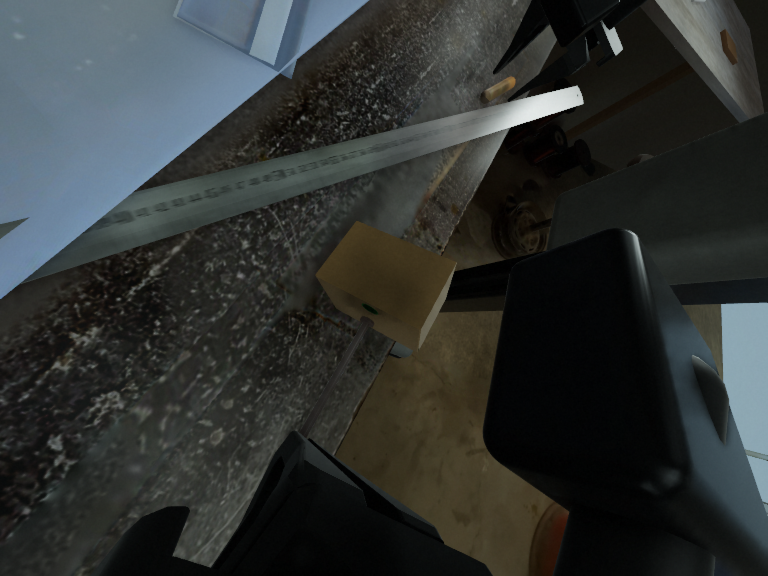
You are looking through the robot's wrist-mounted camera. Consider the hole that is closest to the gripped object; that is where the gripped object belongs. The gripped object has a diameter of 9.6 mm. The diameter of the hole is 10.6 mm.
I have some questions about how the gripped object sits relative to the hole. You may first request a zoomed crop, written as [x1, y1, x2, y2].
[320, 280, 420, 380]
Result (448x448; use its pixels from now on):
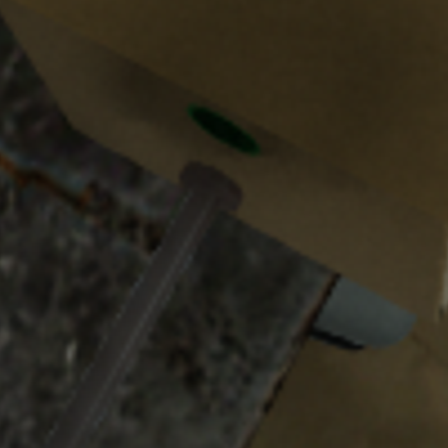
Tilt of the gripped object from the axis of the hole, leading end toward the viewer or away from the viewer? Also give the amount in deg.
Away, 9°
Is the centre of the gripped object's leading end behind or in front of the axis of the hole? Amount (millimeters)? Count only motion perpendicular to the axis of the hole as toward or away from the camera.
Hard to tell from this view: probably between 6.0 mm in front and 5.0 mm behind. A closer look or another angle would help.
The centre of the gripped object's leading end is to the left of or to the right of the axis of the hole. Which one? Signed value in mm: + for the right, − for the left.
+2.7
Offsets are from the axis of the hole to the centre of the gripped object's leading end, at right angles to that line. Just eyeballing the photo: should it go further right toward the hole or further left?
It should go further left.
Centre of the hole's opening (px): (223, 130)
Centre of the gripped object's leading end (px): (217, 176)
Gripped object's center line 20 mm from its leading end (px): (147, 300)
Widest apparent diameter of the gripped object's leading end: 67 px
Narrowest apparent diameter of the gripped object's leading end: 25 px
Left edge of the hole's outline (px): (191, 110)
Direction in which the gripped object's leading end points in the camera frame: [0.43, -0.76, 0.49]
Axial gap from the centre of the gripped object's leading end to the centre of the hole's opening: 5.2 mm
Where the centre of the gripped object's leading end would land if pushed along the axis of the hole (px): (236, 145)
